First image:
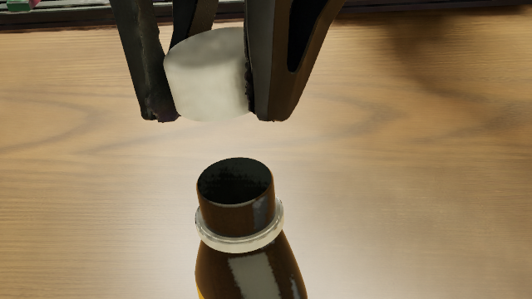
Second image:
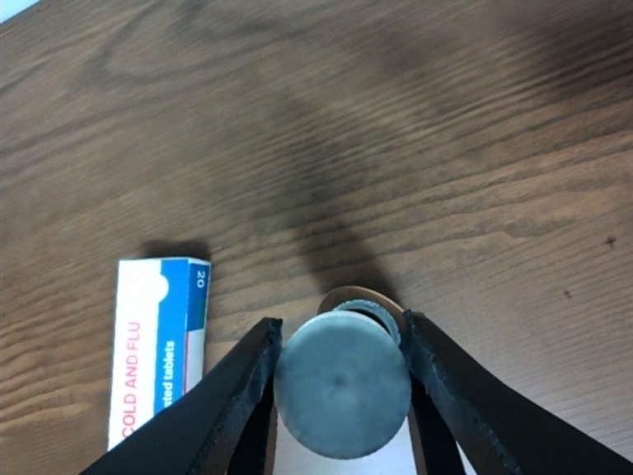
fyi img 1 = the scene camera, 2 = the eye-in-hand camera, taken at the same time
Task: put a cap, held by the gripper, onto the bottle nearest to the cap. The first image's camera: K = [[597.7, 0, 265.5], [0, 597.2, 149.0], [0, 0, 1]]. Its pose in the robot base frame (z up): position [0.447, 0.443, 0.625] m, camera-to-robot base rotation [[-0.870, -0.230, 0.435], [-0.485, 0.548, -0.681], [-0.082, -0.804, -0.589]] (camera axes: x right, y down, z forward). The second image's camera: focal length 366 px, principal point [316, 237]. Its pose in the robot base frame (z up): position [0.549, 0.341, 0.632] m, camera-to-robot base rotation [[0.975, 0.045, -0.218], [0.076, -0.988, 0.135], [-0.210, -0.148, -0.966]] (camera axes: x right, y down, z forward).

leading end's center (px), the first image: [226, 95]
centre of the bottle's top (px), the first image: [234, 179]
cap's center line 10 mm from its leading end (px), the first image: [218, 64]
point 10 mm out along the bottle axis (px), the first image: [230, 154]
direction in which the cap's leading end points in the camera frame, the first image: [0.19, 0.83, 0.53]
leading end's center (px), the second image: [342, 371]
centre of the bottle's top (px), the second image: [355, 346]
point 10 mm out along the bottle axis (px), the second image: [351, 350]
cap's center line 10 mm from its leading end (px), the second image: [341, 381]
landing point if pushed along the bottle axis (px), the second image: [355, 352]
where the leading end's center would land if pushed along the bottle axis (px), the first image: [237, 175]

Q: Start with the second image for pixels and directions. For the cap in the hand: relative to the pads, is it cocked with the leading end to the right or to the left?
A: right

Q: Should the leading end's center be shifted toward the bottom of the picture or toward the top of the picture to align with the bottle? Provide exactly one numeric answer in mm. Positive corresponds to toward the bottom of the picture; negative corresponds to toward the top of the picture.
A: -2

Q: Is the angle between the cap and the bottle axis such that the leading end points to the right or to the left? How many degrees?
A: 7 degrees left

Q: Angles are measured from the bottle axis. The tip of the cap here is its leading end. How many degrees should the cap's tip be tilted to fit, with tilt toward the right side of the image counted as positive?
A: 7°

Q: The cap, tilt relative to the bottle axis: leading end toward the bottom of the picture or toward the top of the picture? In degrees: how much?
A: 0 degrees
